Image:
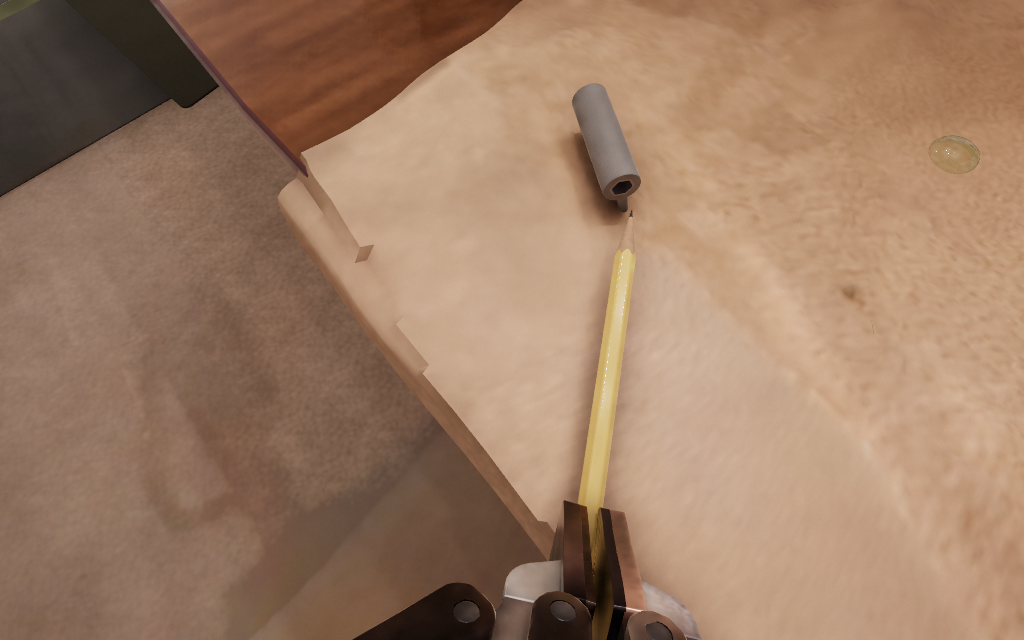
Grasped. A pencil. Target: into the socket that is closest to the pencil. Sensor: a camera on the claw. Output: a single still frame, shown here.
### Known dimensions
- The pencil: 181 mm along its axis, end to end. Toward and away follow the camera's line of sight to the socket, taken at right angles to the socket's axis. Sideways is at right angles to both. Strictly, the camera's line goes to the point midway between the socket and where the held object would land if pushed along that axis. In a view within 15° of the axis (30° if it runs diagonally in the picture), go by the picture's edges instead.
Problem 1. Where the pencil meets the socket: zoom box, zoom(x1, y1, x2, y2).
zoom(580, 130, 740, 290)
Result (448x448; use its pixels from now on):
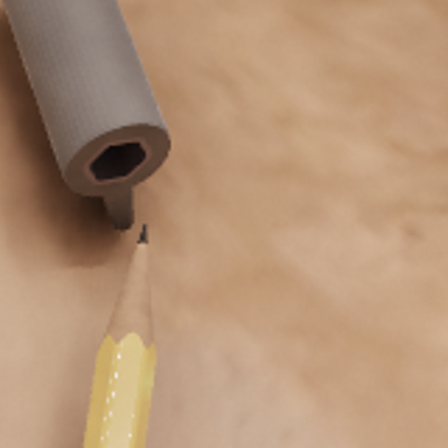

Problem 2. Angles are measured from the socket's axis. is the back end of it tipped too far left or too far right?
left

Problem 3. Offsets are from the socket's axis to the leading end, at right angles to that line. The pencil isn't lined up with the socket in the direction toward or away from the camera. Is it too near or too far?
Too near

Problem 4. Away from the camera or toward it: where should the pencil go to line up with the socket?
Away from it
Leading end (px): (145, 224)
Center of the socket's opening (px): (117, 161)
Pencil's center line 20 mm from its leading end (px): (127, 353)
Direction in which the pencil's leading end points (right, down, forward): [0.21, -0.91, 0.35]

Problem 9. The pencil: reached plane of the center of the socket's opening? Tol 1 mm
No
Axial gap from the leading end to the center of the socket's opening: 13.9 mm
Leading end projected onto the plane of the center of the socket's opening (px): (115, 142)
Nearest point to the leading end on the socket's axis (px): (147, 241)
